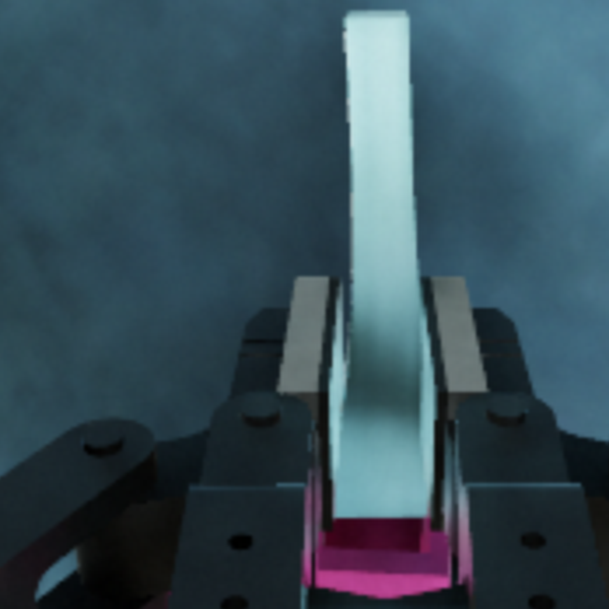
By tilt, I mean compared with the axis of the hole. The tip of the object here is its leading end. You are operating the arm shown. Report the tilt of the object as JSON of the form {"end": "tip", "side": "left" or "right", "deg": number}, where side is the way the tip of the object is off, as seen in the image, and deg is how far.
{"end": "tip", "side": "right", "deg": 5}
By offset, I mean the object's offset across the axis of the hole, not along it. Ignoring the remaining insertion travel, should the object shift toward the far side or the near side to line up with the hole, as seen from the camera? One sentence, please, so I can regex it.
It should shift toward the near side.
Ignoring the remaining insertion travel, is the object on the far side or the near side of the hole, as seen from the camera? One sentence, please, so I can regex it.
It is on the far side.
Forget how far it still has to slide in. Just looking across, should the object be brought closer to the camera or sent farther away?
closer
